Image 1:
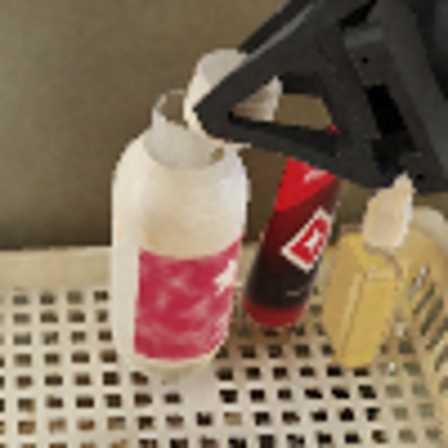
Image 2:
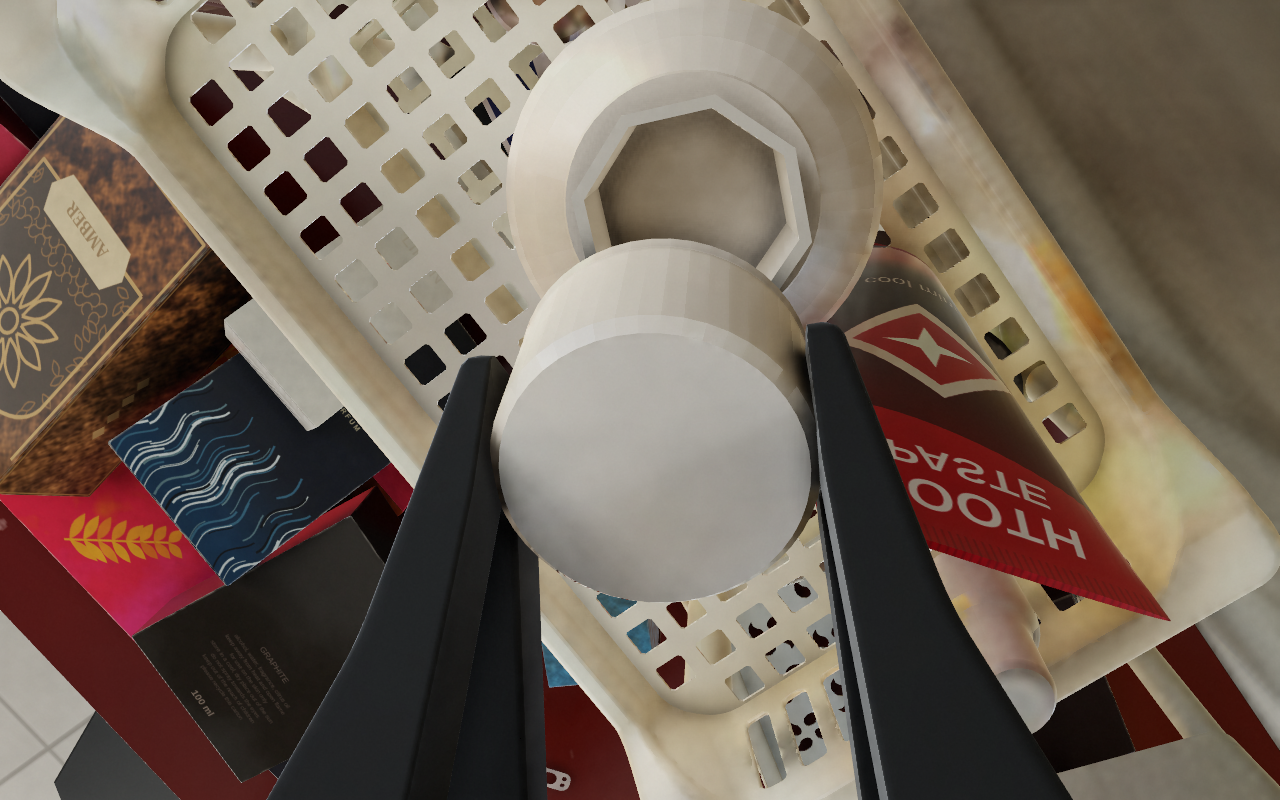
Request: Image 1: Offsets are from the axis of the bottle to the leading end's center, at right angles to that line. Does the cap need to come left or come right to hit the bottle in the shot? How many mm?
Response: Left, 15 mm

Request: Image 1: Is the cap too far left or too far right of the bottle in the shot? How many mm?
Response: Right, 15 mm

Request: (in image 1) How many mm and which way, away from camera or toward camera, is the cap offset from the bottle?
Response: 10 mm toward the camera.

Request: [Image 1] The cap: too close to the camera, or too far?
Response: Too close

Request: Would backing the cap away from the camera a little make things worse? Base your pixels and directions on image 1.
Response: No

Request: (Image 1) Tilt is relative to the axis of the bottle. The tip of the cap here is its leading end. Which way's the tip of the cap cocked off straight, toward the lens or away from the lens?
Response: Away

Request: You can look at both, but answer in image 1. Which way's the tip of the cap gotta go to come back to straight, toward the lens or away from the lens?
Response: Toward

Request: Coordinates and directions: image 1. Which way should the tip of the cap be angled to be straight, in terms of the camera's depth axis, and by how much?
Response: Toward the camera, 6°

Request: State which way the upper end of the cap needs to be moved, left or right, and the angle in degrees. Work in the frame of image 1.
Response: Left, 10 degrees
